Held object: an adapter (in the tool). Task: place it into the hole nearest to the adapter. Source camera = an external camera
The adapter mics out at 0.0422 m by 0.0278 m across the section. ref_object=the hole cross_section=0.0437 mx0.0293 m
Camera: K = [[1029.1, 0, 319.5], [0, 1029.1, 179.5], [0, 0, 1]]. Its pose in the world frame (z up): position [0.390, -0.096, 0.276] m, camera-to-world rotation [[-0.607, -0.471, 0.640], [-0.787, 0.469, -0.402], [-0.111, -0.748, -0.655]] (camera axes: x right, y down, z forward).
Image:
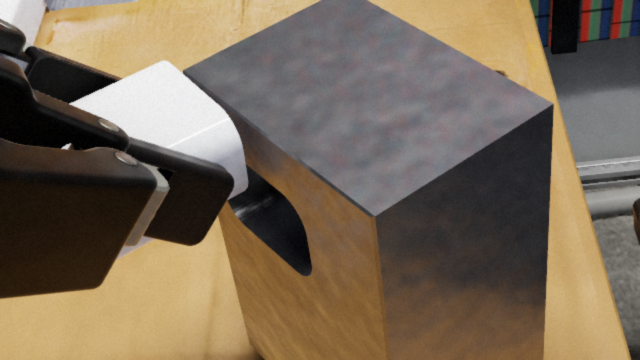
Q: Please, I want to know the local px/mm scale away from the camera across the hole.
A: 1.2
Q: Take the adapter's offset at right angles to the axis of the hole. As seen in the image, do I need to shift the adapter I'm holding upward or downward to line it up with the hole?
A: downward
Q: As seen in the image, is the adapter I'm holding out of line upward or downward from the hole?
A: upward
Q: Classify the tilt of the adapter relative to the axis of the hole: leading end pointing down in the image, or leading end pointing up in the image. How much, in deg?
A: 1 degree down
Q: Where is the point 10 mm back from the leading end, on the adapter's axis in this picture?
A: (172, 140)
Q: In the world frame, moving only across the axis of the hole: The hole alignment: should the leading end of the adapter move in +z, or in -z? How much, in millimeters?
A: 24 mm -z
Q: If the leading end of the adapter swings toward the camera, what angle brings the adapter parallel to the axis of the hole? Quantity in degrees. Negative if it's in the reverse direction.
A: 0
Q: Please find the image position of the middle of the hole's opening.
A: (262, 210)
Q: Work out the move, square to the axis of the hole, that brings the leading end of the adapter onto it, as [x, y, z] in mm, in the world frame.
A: [-15.7, 0.0, -24.1]
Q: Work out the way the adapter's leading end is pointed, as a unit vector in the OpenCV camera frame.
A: [0.80, -0.45, 0.40]
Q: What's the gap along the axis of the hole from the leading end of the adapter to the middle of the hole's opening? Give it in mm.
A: 4 mm
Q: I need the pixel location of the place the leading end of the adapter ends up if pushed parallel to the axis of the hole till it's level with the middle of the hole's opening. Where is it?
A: (216, 117)
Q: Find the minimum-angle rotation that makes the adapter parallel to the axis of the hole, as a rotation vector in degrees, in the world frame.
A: [-1, 0, 1]
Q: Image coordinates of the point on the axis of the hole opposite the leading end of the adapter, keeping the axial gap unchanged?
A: (250, 217)
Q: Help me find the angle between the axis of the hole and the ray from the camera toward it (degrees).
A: 70
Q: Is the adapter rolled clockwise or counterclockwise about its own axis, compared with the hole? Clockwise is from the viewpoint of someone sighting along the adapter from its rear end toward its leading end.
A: clockwise
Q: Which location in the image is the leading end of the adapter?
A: (203, 124)
